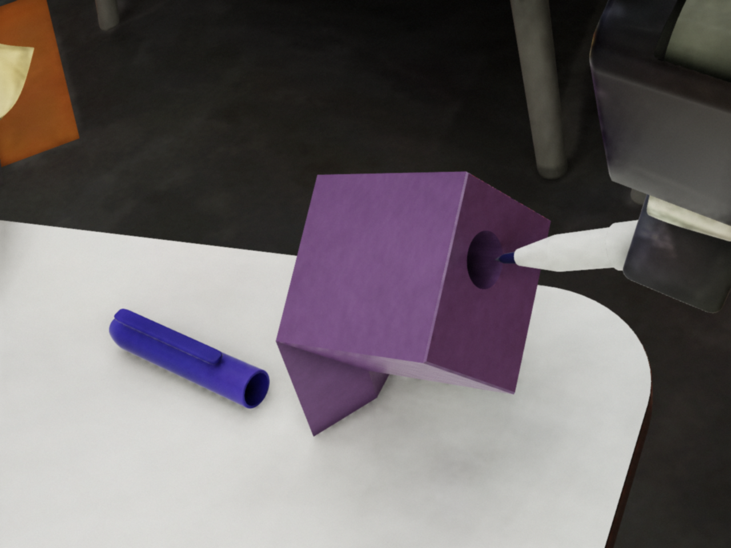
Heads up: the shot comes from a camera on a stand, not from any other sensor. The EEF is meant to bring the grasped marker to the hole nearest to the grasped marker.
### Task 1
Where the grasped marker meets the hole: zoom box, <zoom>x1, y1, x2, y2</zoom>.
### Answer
<zoom>410, 110, 650, 350</zoom>
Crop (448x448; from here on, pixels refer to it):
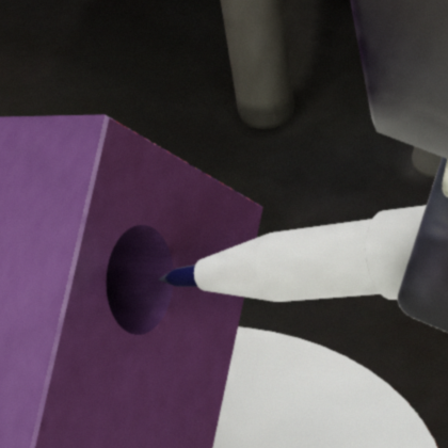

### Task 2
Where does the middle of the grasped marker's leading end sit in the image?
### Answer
(157, 279)

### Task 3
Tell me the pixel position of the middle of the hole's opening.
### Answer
(140, 279)

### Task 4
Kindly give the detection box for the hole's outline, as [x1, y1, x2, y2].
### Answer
[106, 225, 173, 334]

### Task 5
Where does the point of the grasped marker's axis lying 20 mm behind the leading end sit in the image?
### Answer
(289, 265)

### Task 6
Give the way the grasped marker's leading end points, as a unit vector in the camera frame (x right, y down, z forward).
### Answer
[-0.73, 0.08, 0.68]

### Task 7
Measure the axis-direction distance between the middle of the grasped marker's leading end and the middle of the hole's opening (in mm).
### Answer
3.0

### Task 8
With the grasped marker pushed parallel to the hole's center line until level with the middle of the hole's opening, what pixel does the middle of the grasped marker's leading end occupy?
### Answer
(139, 278)

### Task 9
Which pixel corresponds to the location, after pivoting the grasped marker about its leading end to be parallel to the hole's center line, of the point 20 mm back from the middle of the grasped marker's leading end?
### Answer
(287, 286)

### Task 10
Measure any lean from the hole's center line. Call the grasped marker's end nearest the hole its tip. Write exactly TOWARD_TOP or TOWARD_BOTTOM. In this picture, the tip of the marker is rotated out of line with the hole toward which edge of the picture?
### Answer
TOWARD_BOTTOM

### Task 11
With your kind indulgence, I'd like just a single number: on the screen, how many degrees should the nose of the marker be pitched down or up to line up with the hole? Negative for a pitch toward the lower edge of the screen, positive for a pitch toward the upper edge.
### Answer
+8°

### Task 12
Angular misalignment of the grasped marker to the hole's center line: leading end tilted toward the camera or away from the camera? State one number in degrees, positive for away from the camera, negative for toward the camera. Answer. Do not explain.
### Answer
-1
